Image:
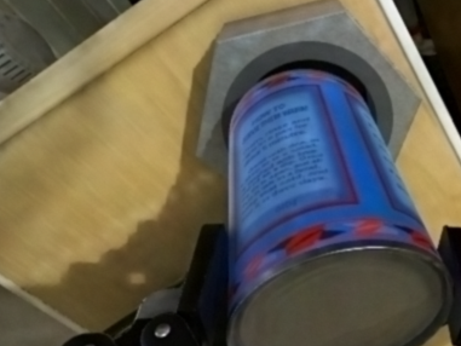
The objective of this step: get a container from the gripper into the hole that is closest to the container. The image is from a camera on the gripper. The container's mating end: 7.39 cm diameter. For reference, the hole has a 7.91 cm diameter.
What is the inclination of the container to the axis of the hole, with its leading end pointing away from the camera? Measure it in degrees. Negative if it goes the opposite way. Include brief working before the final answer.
Leading end at (302, 133)
50 mm back along its center line: (316, 196)
If it were straight, that would be at (308, 184)
The difference has a component of 14.0 px farther from the camera
At about 1.93 px/mm, that's 14.0 / 1.93 = 7.3 mm
Its back end leans asin(7.3 / 50) = 8° that way, so its leading end points closer to the camera
So: -8
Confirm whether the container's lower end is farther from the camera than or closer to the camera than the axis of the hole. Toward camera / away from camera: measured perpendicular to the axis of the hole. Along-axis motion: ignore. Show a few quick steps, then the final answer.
Leading end at (302, 133), hole at (309, 127)
Gap along the axis ≈ 21.5 mm
Pushed straight in, it lands at (299, 117)
Its miss has a component of 11.5 px closer to the camera
Scale that way ≈ 1.6 px/mm
Offset = 11.5 / 1.6 = 7.2 mm
So: closer
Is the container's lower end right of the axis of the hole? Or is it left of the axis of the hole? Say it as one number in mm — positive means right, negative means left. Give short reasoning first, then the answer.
Leading end at (302, 133), hole at (309, 127)
Gap along the axis ≈ 21.5 mm
Pushed straight in, it lands at (299, 117)
Its miss has a component of 8.4 px left
Scale that way ≈ 1.75 px/mm
Offset = 8.4 / 1.75 = 4.8 mm
So: -4.8
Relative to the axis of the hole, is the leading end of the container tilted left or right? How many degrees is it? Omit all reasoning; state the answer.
left, 3°
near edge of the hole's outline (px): (300, 60)
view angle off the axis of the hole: 25°
